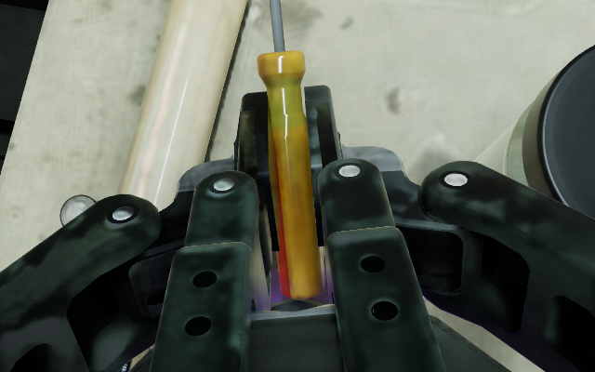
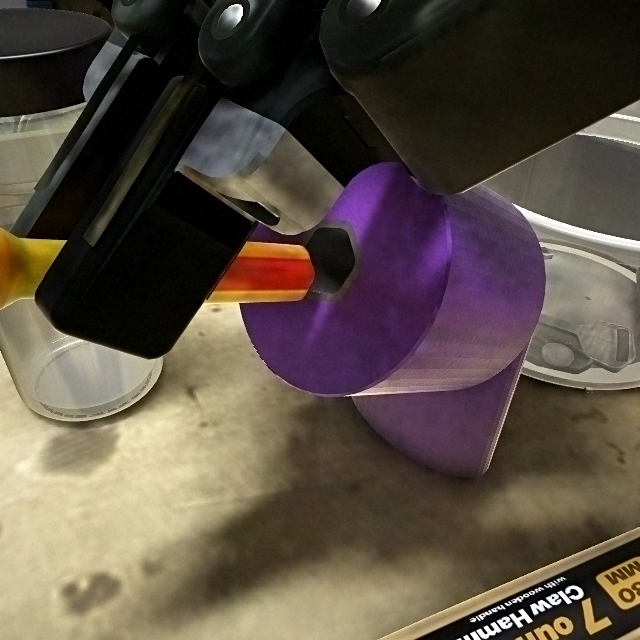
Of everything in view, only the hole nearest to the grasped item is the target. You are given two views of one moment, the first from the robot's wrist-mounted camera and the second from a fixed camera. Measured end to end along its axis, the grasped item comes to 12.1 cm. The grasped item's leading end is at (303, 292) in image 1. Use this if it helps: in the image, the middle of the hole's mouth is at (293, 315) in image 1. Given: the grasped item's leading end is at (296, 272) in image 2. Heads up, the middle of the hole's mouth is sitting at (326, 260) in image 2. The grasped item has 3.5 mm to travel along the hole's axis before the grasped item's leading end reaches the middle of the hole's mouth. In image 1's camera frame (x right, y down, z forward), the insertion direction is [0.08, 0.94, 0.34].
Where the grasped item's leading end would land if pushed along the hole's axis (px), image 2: (307, 274)

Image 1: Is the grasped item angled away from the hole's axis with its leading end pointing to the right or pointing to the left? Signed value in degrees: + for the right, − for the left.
0

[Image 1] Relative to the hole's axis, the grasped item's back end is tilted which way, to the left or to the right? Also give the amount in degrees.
0 degrees
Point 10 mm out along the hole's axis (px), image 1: (290, 279)
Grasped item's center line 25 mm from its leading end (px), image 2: (192, 270)

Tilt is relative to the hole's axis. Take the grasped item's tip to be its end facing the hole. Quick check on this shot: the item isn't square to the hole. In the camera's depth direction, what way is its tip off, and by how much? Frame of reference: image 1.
Toward the camera, 7°

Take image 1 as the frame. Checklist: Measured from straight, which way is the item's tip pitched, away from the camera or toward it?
The tip is pitched 7° toward the camera.
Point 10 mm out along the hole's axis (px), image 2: (292, 252)

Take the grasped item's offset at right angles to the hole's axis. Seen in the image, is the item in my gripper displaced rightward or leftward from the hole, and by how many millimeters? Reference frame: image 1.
Rightward, 3 mm

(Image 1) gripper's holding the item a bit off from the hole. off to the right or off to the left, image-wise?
to the right
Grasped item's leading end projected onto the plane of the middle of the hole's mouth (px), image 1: (304, 304)

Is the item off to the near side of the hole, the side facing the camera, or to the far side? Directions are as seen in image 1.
far

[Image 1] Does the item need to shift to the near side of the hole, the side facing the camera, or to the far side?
near
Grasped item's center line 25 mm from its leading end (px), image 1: (294, 198)
